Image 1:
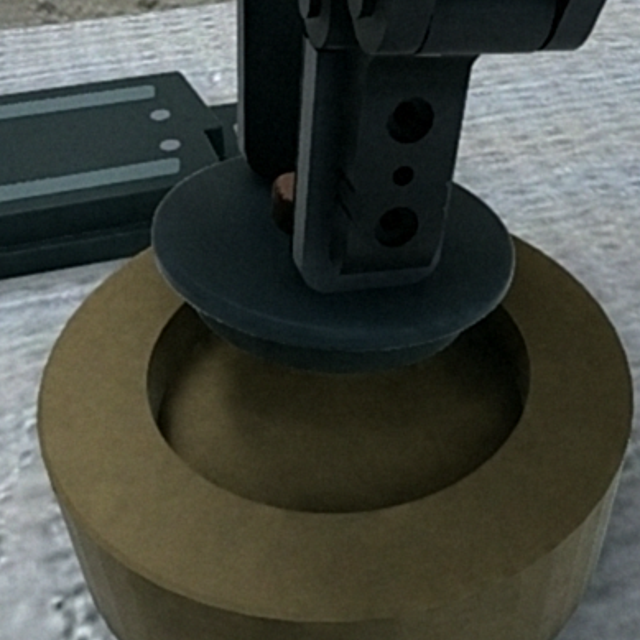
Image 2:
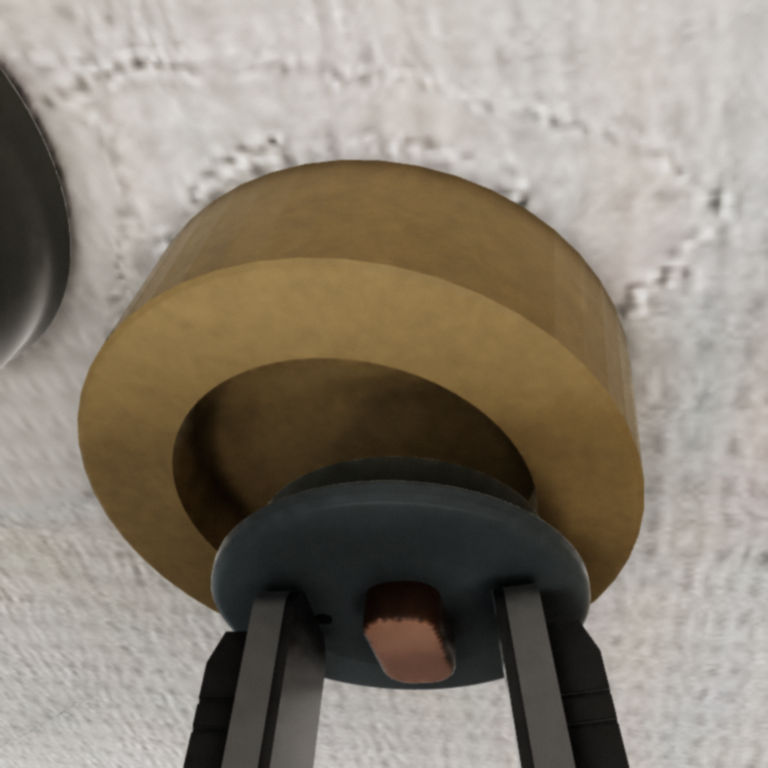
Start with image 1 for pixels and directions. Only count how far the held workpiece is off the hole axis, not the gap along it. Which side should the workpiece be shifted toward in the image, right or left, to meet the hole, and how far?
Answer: Right, 1 mm
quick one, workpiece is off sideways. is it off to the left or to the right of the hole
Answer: to the left
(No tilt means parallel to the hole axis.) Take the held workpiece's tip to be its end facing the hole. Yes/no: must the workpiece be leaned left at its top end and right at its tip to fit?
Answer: yes
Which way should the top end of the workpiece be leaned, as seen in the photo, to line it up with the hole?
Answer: Left
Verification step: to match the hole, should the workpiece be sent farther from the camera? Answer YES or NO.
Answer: NO
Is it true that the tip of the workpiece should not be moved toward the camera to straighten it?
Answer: Yes
